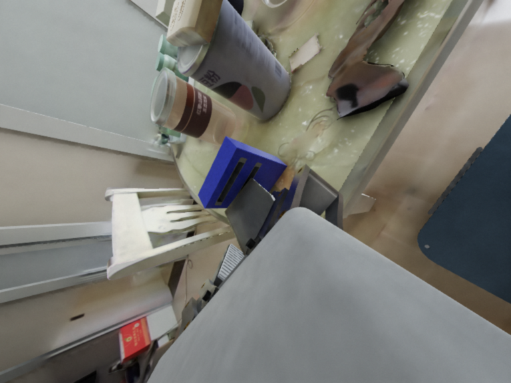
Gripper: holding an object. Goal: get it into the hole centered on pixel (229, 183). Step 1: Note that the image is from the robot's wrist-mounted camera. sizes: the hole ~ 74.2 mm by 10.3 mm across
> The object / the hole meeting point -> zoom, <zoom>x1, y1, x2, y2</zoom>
<zoom>180, 140, 310, 270</zoom>
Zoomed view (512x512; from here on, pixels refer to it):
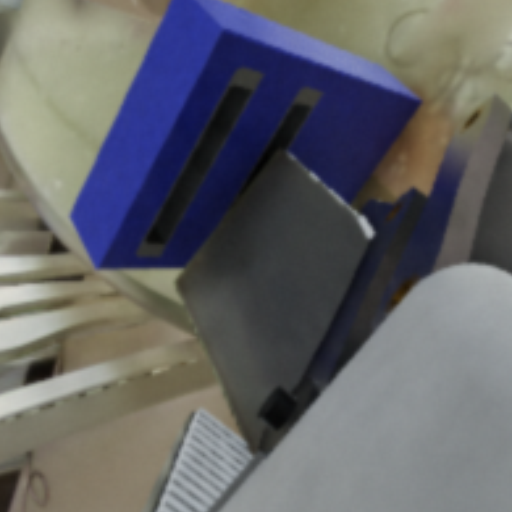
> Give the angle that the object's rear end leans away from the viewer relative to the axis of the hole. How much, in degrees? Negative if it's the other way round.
-21
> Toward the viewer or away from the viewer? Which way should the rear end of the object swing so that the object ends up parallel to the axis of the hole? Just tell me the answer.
Away
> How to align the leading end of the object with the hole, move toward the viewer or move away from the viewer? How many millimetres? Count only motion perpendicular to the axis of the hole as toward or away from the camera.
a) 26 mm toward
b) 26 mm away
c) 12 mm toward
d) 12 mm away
a
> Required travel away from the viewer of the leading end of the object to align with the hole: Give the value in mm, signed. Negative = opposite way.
-26
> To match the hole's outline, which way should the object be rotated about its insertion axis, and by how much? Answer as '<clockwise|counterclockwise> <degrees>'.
counterclockwise 16
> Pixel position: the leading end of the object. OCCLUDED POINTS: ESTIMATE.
x=230, y=218
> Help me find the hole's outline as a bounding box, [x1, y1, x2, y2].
[143, 84, 252, 243]
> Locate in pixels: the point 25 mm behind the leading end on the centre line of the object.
x=251, y=248
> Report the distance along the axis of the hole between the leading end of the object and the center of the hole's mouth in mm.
8 mm
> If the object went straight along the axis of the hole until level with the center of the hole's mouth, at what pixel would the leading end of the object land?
x=220, y=205
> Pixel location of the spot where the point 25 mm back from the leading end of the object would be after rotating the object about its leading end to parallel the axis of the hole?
x=261, y=261
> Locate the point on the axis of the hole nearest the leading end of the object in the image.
x=205, y=184
